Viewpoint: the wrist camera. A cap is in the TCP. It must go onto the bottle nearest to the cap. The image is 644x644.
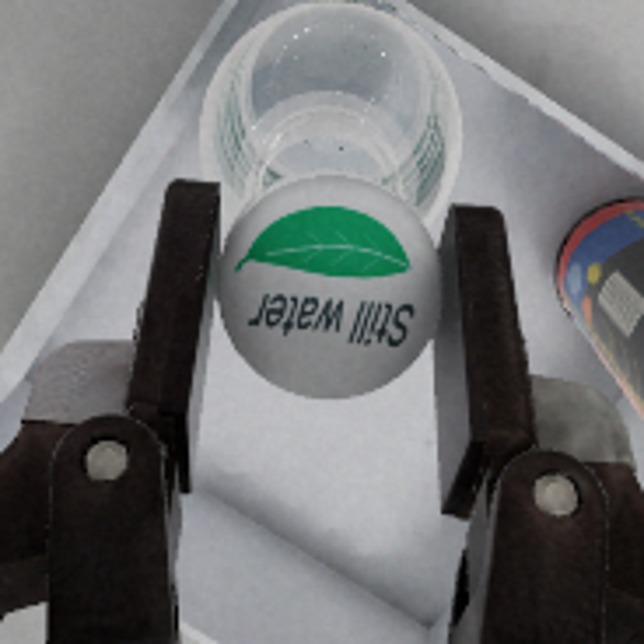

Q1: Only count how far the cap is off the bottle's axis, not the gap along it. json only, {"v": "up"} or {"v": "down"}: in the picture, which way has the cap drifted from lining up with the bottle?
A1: {"v": "down"}
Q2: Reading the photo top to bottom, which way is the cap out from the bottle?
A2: Toward the bottom
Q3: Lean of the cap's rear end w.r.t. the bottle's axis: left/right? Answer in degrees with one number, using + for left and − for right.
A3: -2.7
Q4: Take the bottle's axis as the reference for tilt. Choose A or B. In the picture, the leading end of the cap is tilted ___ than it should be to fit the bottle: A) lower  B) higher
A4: A
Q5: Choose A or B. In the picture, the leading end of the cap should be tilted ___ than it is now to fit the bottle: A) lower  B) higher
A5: B
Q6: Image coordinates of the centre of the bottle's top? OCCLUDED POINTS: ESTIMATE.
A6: [323, 205]
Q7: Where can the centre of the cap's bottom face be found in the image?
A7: [326, 274]
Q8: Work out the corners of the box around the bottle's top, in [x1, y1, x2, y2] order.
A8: [242, 125, 404, 283]
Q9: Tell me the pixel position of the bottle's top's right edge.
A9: [405, 206]
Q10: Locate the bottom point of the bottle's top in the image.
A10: [322, 283]
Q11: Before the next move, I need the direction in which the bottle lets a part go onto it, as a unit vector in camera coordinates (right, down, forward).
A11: [0.05, -0.23, 0.97]
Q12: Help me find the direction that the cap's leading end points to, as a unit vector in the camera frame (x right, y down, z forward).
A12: [0.00, -0.07, 1.00]
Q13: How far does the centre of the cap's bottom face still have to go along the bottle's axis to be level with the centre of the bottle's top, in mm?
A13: Unclear from nearly end-on: about 0 to 13 mm. A look from the side would settle it.
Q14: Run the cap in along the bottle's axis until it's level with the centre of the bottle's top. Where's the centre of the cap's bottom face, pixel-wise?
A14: [327, 264]
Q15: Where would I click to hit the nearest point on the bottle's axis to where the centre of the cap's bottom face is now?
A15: [322, 213]
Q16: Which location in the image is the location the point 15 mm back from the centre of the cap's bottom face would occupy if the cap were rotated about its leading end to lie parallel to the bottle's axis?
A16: [324, 306]
